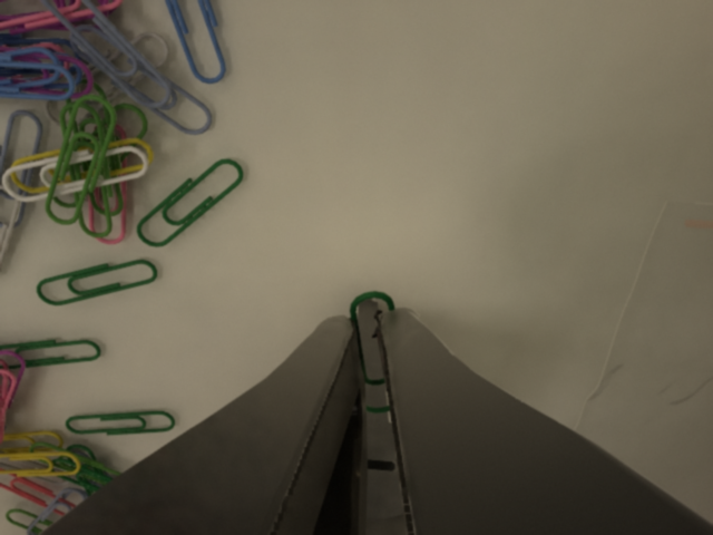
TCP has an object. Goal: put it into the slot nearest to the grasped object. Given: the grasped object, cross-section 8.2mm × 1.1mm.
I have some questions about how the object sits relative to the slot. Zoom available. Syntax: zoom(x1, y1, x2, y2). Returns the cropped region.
zoom(270, 255, 550, 535)
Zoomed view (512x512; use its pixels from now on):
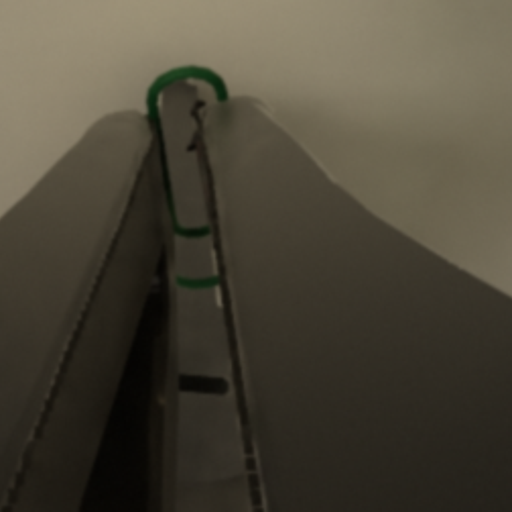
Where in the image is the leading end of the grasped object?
[206, 286]
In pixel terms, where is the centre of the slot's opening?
[184, 382]
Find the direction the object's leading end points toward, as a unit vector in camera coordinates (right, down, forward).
[0.11, 0.71, 0.69]
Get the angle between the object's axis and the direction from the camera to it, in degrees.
34 deg
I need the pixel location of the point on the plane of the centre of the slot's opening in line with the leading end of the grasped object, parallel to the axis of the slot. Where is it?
[188, 369]
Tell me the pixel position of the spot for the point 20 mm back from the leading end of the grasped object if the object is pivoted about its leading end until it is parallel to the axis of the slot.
[240, 133]
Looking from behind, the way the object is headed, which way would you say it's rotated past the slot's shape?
Counterclockwise.
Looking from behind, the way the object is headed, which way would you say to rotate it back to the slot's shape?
Clockwise.
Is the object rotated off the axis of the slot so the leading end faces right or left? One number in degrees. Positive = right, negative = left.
12
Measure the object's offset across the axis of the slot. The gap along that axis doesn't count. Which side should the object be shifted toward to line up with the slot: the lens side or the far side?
the lens side
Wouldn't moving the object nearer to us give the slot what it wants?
Yes
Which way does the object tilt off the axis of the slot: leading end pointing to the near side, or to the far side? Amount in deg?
Far side, 11 deg
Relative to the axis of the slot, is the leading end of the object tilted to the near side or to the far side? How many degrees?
Far side, 11 deg
